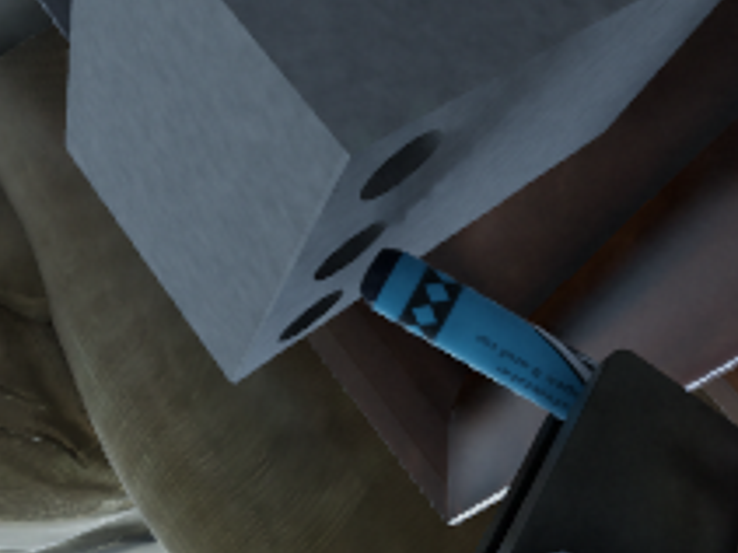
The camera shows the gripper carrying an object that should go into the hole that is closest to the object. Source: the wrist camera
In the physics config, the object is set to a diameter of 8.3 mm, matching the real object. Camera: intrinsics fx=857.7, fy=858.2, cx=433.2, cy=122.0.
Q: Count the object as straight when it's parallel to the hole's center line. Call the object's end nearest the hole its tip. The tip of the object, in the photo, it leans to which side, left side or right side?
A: left
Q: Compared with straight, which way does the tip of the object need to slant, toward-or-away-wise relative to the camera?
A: Away from the camera
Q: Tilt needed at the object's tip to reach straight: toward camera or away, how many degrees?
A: Away, 8°
